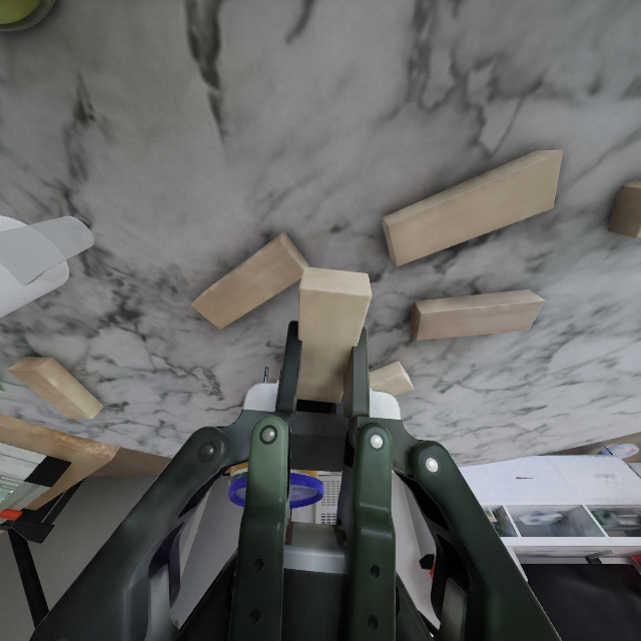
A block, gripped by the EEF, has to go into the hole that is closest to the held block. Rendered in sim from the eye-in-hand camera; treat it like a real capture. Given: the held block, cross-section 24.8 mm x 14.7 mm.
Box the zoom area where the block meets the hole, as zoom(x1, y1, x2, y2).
zoom(210, 230, 420, 440)
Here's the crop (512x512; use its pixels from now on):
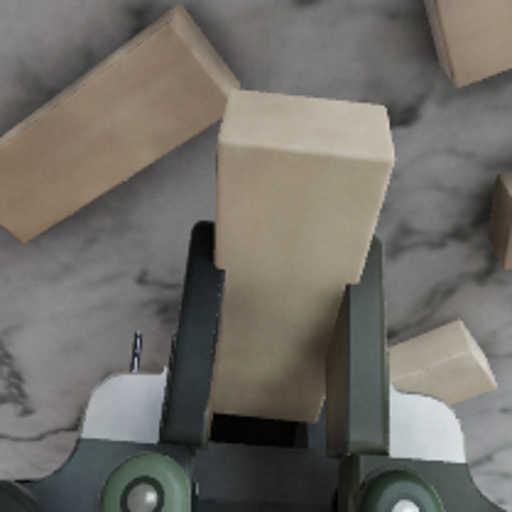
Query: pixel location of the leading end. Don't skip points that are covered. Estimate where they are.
[266, 390]
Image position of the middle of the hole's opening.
[254, 415]
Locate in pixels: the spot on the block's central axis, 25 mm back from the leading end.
[275, 328]
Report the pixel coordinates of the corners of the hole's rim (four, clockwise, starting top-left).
[205, 384], [305, 392], [308, 449], [198, 441]
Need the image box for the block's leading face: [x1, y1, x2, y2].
[210, 359, 317, 425]
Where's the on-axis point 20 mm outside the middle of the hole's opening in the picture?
[263, 362]
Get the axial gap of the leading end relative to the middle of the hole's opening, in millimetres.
6.6
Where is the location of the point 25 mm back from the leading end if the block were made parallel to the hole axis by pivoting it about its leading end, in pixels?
[278, 319]
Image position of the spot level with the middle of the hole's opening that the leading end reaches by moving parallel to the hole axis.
[263, 406]
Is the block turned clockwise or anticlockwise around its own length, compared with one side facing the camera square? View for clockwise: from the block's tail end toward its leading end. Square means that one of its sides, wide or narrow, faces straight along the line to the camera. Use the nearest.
Anticlockwise
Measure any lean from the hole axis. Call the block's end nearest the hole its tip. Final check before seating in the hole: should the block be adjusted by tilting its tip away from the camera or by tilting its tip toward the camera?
It should be adjusted by tilting its tip 6° toward the camera.
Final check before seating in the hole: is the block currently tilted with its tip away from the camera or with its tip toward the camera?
It is tilted with its tip 6° away from the camera.
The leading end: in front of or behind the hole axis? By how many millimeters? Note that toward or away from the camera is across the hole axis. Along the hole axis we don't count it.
2.8 mm behind
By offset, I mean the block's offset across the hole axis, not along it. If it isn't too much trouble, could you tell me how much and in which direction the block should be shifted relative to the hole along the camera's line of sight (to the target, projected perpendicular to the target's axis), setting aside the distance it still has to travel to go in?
2.8 mm toward the camera
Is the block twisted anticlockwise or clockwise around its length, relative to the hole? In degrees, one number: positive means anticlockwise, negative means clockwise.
-2
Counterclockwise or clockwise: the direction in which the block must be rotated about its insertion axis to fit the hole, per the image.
counterclockwise
